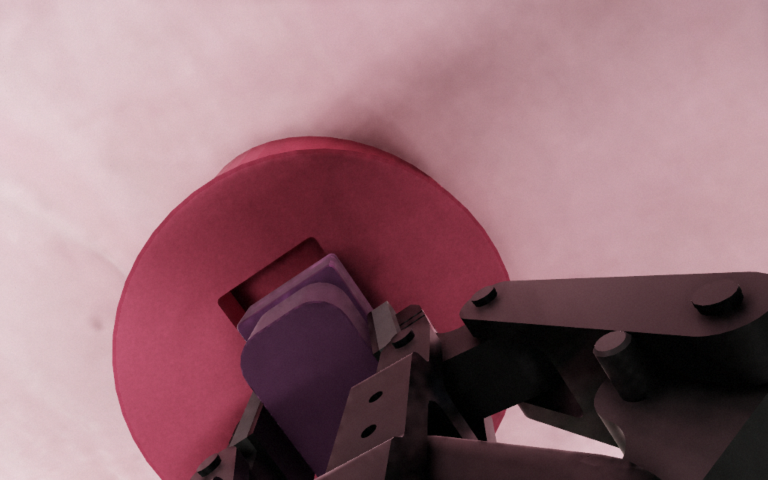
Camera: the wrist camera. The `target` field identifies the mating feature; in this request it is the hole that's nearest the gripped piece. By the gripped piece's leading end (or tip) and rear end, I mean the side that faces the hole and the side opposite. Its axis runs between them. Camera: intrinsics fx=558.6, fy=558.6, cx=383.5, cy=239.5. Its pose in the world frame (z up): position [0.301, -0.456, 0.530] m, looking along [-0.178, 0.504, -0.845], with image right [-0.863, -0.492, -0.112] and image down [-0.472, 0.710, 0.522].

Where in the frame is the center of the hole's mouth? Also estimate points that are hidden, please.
[326, 353]
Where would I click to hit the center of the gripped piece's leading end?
[348, 362]
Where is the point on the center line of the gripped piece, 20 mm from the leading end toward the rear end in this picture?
[348, 388]
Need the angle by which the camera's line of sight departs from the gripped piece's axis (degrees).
20 degrees
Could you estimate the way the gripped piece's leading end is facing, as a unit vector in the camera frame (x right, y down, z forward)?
[-0.06, -0.14, 0.99]
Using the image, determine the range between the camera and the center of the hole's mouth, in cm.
17.8 cm
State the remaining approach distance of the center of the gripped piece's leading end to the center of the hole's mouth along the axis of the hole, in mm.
3 mm
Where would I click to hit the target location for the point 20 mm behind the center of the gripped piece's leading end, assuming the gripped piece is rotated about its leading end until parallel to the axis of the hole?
[354, 386]
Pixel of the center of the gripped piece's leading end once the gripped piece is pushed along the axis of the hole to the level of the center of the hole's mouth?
[347, 359]
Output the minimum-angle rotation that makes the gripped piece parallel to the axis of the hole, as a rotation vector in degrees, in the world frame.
[4, -3, -2]
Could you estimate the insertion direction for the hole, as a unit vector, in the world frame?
[0.00, 0.49, -0.87]
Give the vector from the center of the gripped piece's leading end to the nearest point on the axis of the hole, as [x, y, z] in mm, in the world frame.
[6.7, 1.1, 0.6]
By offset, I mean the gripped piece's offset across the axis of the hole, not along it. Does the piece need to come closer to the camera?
Yes.
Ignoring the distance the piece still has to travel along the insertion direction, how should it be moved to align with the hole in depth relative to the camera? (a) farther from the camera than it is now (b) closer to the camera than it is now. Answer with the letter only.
b
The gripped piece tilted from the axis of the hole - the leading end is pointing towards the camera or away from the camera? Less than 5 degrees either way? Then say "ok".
ok
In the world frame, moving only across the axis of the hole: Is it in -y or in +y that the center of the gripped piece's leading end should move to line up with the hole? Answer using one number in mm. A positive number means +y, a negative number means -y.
1
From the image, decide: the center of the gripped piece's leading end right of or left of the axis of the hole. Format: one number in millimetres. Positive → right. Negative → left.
6
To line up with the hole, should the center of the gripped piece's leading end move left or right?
Left
